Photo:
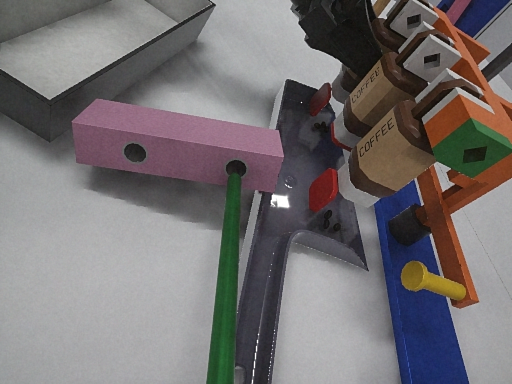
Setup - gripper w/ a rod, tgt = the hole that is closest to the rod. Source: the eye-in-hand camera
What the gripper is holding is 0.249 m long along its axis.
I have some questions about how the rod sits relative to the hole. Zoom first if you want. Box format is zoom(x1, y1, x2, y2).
zoom(190, 130, 290, 230)
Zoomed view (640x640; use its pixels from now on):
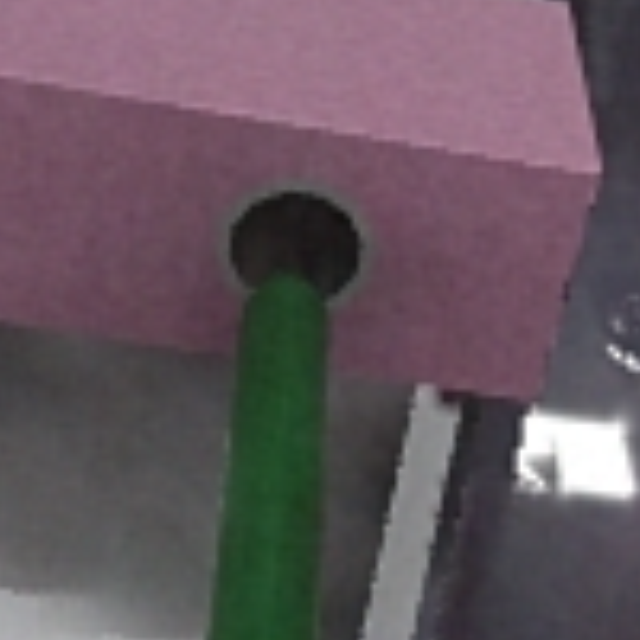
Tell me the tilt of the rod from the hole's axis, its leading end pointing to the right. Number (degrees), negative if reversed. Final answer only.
1
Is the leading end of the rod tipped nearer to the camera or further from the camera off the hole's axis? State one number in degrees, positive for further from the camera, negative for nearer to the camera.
1
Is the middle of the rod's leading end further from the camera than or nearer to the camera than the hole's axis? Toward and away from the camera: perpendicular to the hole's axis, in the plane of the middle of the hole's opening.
further
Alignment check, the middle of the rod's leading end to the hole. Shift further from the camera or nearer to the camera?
nearer
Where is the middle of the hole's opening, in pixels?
(295, 249)
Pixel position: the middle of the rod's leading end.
(288, 281)
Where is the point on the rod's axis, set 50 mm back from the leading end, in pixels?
(266, 581)
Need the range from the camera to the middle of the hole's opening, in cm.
22.2 cm
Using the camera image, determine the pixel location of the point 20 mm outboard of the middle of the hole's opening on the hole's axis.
(290, 355)
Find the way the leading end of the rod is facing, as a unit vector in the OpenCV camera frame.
[-0.02, -0.55, 0.84]
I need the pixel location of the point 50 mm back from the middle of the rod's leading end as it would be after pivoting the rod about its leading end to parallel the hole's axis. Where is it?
(273, 590)
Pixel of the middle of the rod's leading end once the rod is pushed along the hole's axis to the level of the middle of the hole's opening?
(288, 274)
